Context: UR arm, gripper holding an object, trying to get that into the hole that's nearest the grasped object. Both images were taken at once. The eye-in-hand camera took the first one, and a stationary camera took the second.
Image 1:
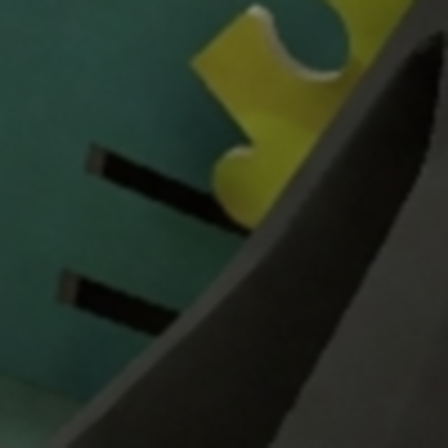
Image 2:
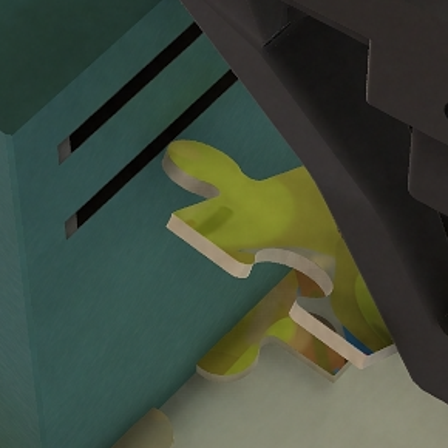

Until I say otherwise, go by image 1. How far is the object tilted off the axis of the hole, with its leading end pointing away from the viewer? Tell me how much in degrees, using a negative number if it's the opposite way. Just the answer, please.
-1
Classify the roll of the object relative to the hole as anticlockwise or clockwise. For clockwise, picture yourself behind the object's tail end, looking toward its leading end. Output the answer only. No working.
clockwise
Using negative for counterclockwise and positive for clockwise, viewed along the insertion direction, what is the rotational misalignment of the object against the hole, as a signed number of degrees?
+34°
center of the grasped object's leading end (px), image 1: (230, 206)
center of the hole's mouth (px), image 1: (225, 215)
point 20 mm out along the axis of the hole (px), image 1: (332, 140)
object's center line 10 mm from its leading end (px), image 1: (282, 169)
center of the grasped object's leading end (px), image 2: (172, 147)
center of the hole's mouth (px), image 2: (163, 140)
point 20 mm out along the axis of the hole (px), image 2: (291, 230)
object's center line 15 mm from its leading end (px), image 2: (267, 216)
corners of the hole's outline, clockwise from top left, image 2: (76, 212), (246, 54), (246, 70), (77, 228)
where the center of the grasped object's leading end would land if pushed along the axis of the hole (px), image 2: (164, 142)
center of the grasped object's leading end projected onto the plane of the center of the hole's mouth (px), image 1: (225, 210)
